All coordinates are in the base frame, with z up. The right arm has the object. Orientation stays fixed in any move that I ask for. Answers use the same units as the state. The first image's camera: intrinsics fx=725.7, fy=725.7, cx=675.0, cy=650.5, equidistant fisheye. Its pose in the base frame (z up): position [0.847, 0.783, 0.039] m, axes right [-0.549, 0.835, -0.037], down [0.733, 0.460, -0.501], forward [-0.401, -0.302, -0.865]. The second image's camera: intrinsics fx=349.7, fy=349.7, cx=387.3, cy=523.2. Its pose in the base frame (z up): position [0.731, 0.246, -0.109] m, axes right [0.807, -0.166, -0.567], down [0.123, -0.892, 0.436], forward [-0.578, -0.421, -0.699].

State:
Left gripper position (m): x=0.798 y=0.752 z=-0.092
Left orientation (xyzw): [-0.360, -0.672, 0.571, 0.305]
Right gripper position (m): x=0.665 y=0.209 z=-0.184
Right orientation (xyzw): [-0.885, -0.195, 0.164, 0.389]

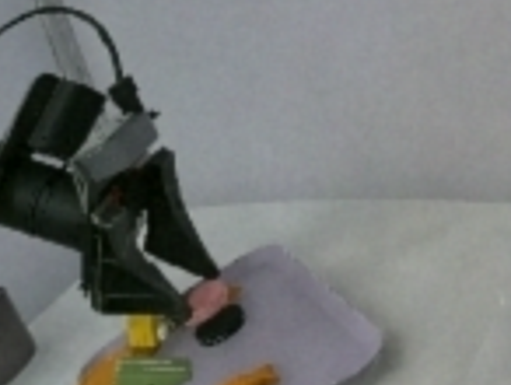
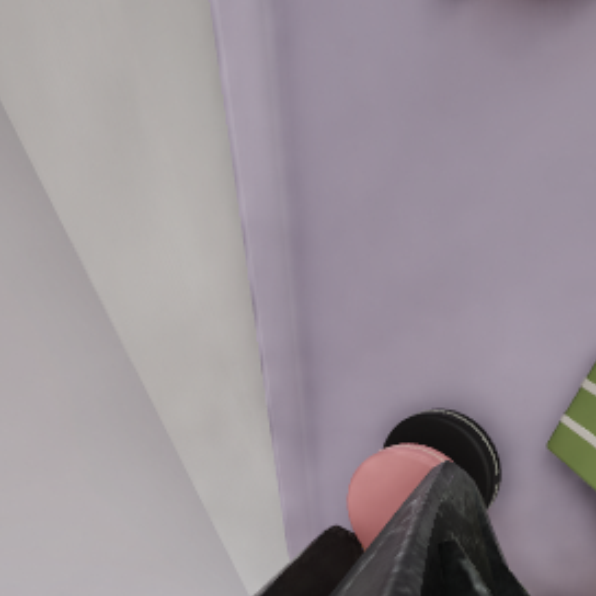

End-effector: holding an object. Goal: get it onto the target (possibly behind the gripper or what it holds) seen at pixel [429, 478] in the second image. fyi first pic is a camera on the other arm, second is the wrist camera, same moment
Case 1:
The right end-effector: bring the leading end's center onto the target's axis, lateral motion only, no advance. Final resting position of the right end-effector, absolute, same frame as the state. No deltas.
x=0.664 y=0.214 z=-0.184

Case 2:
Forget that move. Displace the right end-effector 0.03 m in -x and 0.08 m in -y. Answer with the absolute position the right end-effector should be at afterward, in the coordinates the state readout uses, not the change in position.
x=0.635 y=0.129 z=-0.184
